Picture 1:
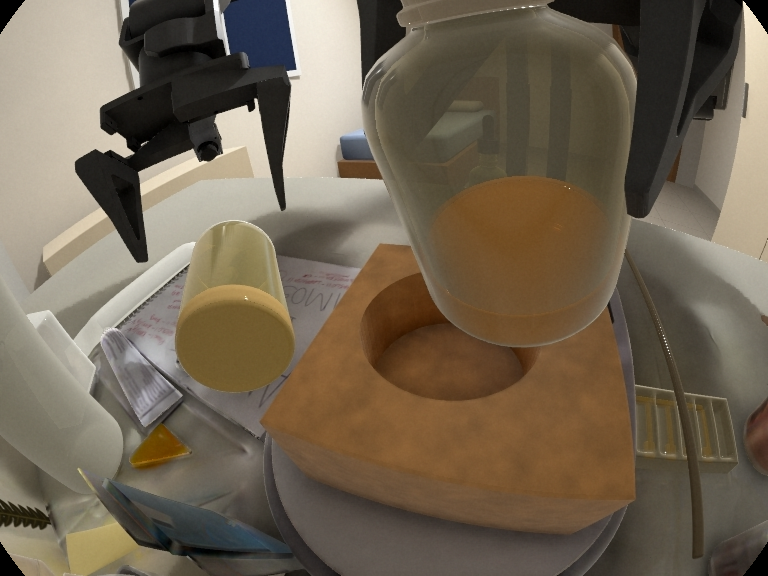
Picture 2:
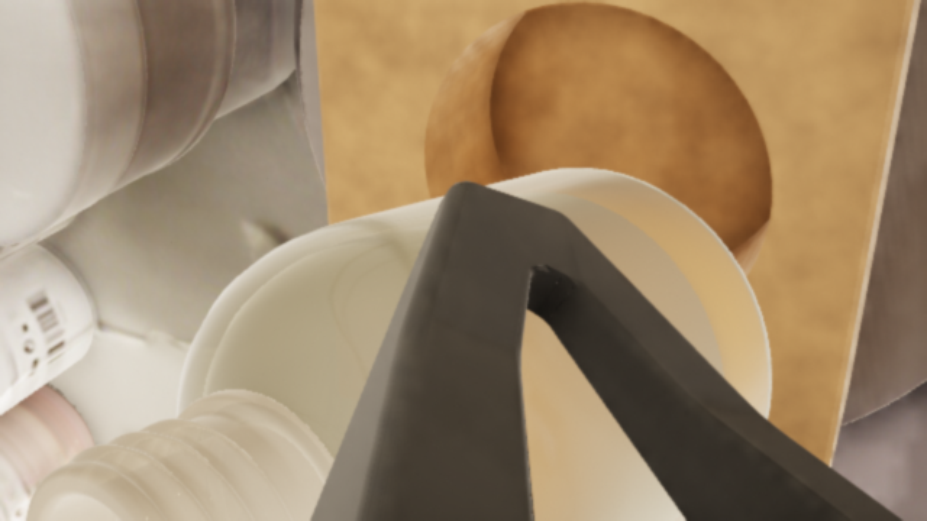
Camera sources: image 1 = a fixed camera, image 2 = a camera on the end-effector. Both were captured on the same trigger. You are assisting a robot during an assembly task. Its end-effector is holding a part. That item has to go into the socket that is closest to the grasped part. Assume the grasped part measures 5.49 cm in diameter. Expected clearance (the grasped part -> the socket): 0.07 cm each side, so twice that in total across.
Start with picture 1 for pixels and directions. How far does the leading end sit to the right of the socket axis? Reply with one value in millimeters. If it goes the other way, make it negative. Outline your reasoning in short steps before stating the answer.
Leading end at [521, 267], socket at [452, 321]
Gap along the axis ≈ 16.3 mm
Pushed straight in, it lands at [514, 310]
Its miss has a component of 60.4 px to the right
Scale that way ≈ 3.19 px/mm
Offset = 60.4 / 3.19 = 18.9 mm
Answer: 18.9
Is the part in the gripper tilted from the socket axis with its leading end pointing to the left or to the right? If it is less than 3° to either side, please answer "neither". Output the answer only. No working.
right
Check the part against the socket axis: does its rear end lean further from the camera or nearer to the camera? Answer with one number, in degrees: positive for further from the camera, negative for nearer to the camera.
-14
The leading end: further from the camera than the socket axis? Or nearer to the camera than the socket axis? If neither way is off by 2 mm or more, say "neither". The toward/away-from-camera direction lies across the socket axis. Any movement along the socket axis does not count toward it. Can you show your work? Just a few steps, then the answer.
Picture 1: leading end at [521, 267], socket at [452, 321]
Picture 2: leading end at [603, 347], socket at [587, 183]
Let g be the gap along the axis, d the offset away from picture 1's camera, and s the offset to the right in picture 1
s ≈ 18.9 mm
In picture 1 it looks 15.7 mm out along the axis: 0.72 g + 0.68 d - 0.09 s = 15.7
In picture 2 it looks 16.7 mm out along the axis: 0.47 g - 0.53 d + 0.71 s = 16.7
Solving: g = 16.3 mm, d = 8.3 mm
Answer: further
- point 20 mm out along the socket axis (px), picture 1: [453, 265]
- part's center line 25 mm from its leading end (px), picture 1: [515, 194]
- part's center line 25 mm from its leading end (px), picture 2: [505, 397]
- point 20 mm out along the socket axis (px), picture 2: [543, 233]
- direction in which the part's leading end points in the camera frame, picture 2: [0.61, -0.20, 0.77]
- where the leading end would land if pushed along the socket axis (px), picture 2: [633, 298]
